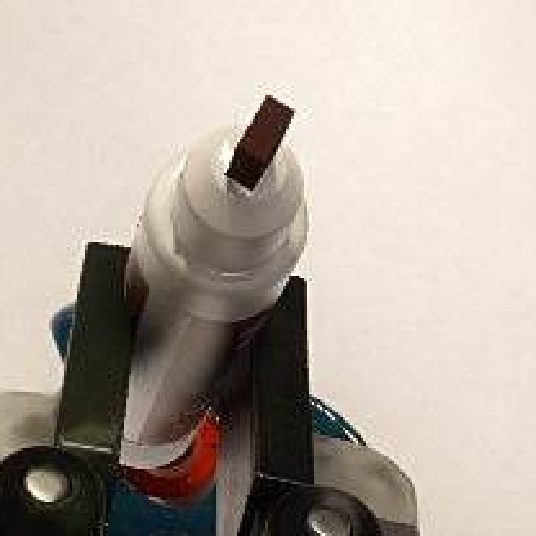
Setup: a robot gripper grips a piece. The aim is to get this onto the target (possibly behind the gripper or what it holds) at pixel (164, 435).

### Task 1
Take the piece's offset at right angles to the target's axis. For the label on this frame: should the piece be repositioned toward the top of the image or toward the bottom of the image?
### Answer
Bottom

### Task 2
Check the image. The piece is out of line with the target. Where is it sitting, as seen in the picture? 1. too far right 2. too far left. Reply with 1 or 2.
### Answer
2

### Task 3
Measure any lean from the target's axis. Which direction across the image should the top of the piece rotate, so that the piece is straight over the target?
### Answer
Left

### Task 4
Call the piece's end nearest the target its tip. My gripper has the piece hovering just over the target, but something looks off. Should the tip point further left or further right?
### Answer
Further right.
